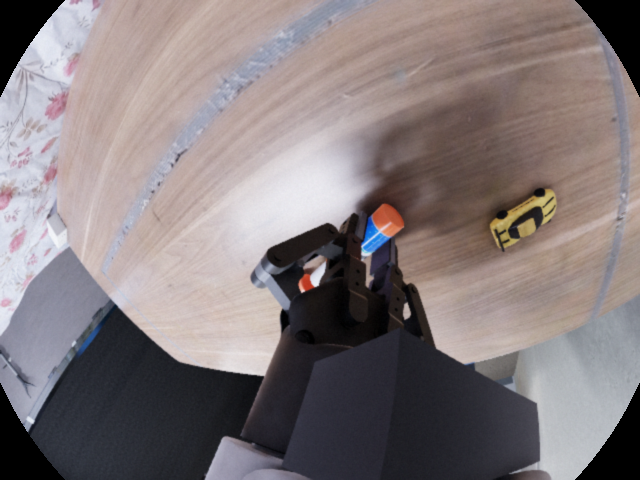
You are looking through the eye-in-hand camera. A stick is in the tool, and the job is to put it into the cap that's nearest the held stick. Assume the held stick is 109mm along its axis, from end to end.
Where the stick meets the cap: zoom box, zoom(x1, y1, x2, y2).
zoom(250, 240, 350, 340)
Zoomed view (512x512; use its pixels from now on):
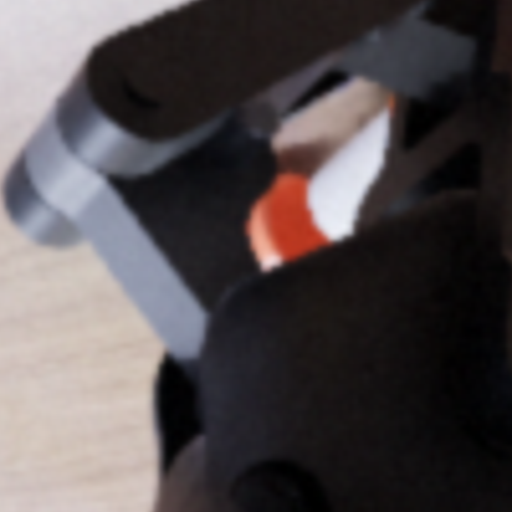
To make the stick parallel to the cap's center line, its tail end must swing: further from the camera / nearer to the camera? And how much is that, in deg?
9 degrees further
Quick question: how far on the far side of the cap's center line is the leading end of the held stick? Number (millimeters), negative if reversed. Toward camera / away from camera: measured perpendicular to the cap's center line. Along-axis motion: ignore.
-2.9
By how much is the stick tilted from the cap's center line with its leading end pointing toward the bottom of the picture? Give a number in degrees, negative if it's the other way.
10
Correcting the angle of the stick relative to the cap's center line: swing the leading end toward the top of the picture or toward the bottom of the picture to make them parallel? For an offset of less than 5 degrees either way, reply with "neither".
up
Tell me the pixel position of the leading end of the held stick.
(351, 209)
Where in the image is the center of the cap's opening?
(306, 227)
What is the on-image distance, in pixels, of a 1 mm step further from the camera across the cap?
3.0
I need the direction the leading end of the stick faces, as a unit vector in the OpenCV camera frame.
[-0.53, 0.57, 0.63]
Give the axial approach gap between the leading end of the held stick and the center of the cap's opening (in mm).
15.3
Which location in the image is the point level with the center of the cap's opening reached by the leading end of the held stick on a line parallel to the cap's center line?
(299, 233)
